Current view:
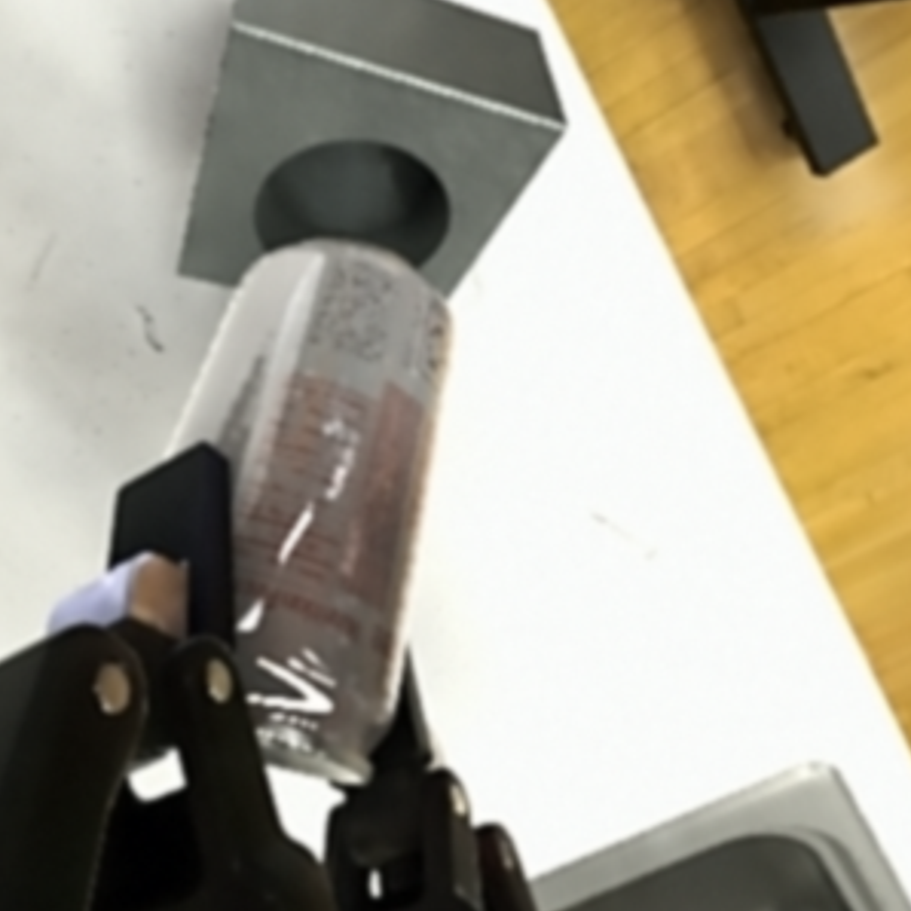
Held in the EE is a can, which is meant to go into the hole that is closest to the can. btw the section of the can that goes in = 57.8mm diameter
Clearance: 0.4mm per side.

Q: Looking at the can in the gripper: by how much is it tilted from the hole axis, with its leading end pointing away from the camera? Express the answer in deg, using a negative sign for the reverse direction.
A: -1

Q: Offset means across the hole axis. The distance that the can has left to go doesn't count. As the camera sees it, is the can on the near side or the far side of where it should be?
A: the near side

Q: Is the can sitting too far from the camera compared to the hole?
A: No

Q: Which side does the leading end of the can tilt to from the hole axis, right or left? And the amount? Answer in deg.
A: right, 13 degrees

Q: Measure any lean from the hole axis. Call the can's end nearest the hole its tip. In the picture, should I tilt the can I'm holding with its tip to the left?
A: Yes
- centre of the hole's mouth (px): (351, 222)
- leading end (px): (352, 301)
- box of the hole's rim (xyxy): [253, 139, 450, 288]
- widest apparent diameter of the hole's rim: 197 px
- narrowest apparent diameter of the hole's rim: 148 px
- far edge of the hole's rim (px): (351, 288)
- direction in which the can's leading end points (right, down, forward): [0.25, -0.79, 0.57]
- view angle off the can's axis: 51 degrees
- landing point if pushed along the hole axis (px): (352, 210)
